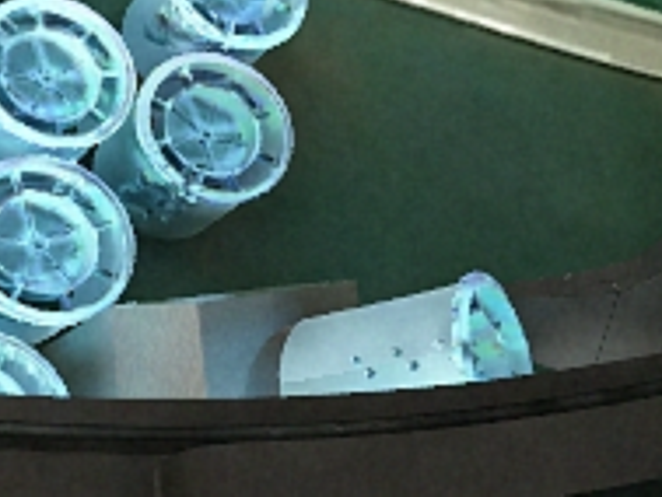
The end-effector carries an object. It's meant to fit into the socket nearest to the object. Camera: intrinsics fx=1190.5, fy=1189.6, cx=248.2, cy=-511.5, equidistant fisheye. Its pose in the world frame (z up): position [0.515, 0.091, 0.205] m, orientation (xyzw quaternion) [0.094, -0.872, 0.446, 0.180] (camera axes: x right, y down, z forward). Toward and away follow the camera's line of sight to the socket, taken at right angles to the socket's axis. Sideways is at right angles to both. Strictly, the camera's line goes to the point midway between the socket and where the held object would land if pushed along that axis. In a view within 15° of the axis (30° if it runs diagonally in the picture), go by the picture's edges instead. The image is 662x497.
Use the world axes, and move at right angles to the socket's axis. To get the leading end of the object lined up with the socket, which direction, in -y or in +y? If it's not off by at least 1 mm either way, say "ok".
+y
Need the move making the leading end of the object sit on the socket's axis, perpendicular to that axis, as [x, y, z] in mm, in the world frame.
[4.5, 4.9, 2.2]
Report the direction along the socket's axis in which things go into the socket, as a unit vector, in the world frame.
[0.51, -0.09, -0.85]
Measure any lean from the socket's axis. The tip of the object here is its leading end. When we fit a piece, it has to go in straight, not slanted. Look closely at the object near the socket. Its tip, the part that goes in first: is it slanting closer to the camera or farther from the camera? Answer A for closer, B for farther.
A
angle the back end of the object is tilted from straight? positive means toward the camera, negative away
-5.4°
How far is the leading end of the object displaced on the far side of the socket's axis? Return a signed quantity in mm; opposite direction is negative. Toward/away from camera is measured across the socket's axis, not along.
5.7
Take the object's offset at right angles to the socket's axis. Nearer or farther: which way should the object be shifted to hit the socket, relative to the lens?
Nearer
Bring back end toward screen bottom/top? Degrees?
Toward screen bottom, 7.5°
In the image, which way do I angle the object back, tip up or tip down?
Tip up
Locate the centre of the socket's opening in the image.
(298, 411)
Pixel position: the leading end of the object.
(323, 397)
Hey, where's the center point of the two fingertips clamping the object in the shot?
(421, 367)
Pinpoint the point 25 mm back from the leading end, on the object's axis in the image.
(402, 383)
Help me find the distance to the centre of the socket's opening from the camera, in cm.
37.2 cm
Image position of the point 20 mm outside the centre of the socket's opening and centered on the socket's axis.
(359, 409)
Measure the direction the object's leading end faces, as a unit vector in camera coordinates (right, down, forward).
[-0.85, 0.45, 0.27]
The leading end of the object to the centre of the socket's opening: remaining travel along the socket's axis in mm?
4.9 mm
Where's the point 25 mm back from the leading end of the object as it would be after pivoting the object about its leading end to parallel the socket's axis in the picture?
(400, 394)
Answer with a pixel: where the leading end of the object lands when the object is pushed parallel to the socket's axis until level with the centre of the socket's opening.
(309, 398)
